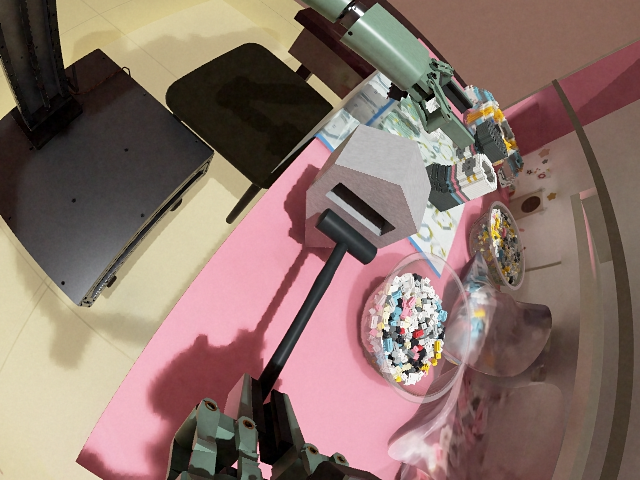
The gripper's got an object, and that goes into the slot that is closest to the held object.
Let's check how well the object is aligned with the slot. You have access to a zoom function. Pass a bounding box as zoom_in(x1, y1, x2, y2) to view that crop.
zoom_in(180, 140, 490, 450)
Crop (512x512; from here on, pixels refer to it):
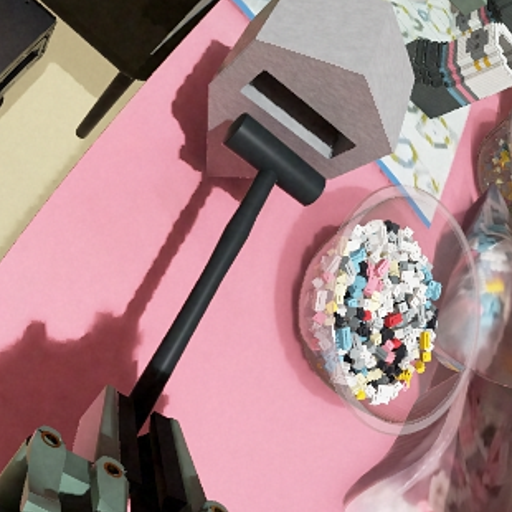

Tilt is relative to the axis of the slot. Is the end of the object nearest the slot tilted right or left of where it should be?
right

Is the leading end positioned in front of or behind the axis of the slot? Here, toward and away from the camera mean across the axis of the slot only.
Behind

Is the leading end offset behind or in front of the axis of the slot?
Behind

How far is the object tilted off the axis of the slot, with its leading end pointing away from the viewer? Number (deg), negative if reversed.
-4

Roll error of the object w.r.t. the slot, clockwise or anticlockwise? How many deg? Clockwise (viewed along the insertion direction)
Clockwise, 1°

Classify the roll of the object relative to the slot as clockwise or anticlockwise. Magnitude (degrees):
Clockwise, 1°

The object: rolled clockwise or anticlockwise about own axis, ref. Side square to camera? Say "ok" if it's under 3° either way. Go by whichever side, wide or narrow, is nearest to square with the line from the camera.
Clockwise

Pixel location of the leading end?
(283, 145)

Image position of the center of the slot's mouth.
(298, 117)

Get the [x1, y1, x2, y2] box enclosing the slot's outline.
[239, 69, 358, 160]

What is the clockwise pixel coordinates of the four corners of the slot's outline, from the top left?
(239, 91), (264, 69), (358, 145), (327, 160)

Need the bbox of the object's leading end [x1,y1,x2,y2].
[241, 110, 323, 177]

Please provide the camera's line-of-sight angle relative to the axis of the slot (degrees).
52°

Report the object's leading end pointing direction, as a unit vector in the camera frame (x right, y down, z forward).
[0.46, -0.78, 0.42]

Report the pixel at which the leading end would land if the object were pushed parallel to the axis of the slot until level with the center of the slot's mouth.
(288, 135)
